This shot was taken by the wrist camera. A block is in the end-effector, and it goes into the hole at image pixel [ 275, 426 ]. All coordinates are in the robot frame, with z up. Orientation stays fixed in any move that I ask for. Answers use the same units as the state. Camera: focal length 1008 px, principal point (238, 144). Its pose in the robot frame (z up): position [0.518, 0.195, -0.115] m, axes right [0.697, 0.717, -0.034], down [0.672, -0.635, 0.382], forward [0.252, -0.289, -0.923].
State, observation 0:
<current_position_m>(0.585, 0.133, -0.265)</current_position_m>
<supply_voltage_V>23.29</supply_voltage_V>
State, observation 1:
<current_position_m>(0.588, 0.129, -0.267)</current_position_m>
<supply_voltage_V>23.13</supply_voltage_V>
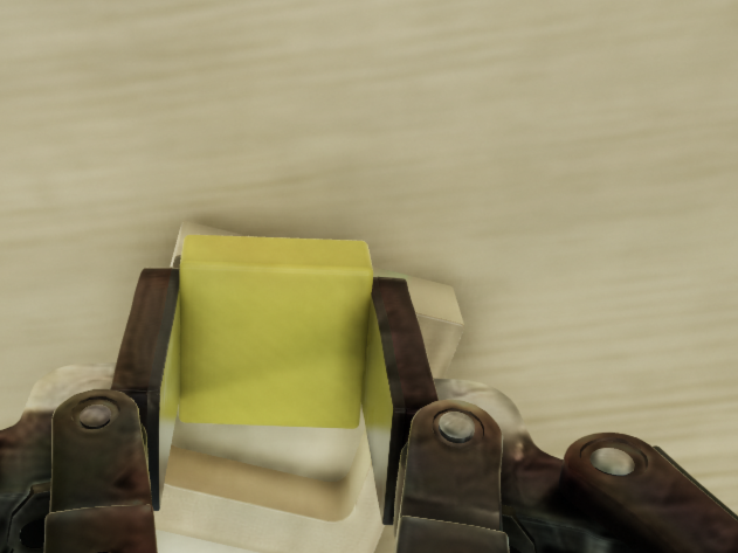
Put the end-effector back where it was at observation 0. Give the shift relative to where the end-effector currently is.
(-0.003, 0.004, 0.002)
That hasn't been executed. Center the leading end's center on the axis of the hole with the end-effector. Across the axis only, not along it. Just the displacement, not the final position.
(0.020, -0.018, 0.000)
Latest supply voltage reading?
23.13 V
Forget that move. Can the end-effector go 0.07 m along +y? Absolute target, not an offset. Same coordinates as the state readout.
(0.588, 0.199, -0.267)
